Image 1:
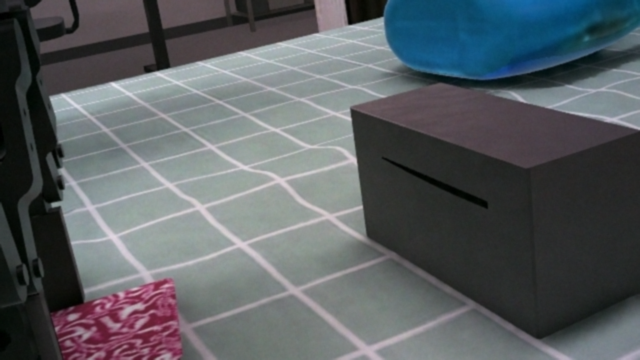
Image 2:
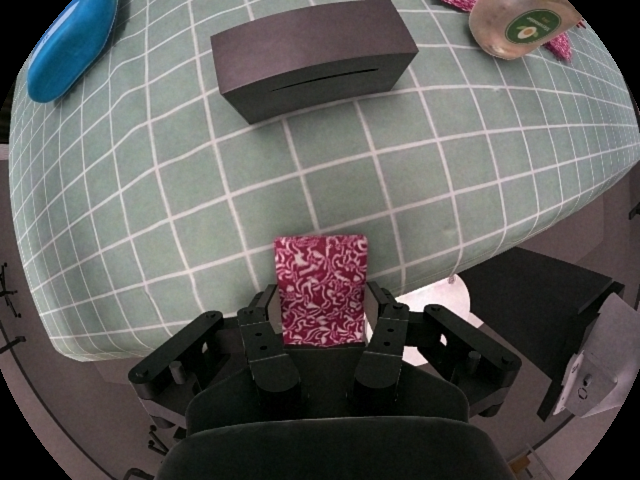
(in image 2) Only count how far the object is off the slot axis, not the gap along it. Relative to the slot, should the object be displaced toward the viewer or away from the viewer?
Toward the viewer

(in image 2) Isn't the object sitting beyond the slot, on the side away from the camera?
Yes

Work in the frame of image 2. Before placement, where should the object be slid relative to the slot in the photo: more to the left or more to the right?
It should be slid more to the right.

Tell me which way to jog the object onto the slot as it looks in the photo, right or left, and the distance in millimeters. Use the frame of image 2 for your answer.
Right, 26.1 millimeters

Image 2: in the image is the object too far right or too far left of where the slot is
too far left

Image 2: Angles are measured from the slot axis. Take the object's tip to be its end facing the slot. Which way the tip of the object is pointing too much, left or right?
It points too much to the right.

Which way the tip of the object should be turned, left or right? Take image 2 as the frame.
It should be turned to the left.

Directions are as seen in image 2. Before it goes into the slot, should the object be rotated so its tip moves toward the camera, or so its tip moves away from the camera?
It should be rotated so its tip moves away from the camera.

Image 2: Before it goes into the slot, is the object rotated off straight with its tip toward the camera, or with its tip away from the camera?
It's rotated with its tip toward the camera.
